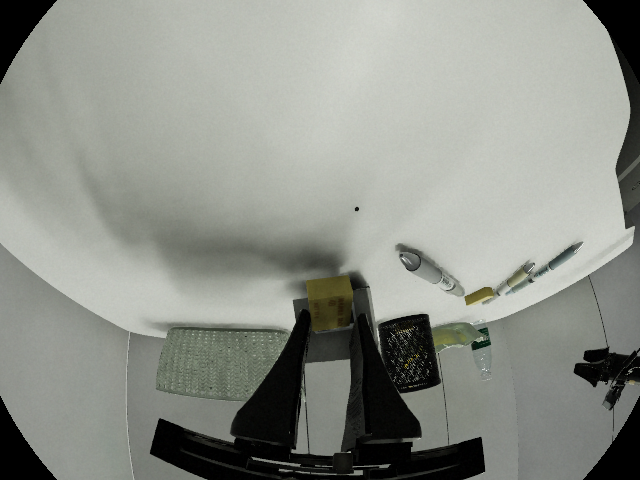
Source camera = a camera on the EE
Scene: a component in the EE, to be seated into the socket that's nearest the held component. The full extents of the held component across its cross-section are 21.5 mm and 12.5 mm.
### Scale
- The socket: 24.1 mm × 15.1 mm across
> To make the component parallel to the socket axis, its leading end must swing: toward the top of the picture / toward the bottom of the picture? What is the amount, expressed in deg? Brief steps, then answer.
Leading end at (329, 320)
30 mm back along its center line: (329, 289)
If it were straight, that would be at (315, 328)
The difference has a component of 38.2 px toward the top of the picture
At about 2.09 px/mm, that's 38.2 / 2.09 = 18.3 mm
Its back end leans asin(18.3 / 30) = 38° that way, so its leading end points toward the bottom of the picture
Answer: Up, 38 degrees
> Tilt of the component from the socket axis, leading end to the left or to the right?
Left
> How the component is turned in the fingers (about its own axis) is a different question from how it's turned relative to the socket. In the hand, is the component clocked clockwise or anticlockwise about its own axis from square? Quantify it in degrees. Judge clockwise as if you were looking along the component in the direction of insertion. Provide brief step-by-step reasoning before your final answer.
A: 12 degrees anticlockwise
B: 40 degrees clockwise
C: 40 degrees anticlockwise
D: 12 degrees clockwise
Across its leading end, its midline runs from (311, 323) to (347, 317)
Square in the fingers, that would run from (311, 319) to (348, 320)
So it's rolled about 12° anticlockwise
Answer: A
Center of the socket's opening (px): (333, 318)
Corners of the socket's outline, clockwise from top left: (313, 308), (351, 303), (355, 327), (317, 332)
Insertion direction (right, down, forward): [0.25, 0.19, 0.95]
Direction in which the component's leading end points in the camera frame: [0.03, 0.75, 0.66]
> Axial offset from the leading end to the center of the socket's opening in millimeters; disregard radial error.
Hard to tell when looking along the axis: probably 4 to 20 mm. A side view would help.
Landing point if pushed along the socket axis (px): (333, 318)
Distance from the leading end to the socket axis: 0.6 mm
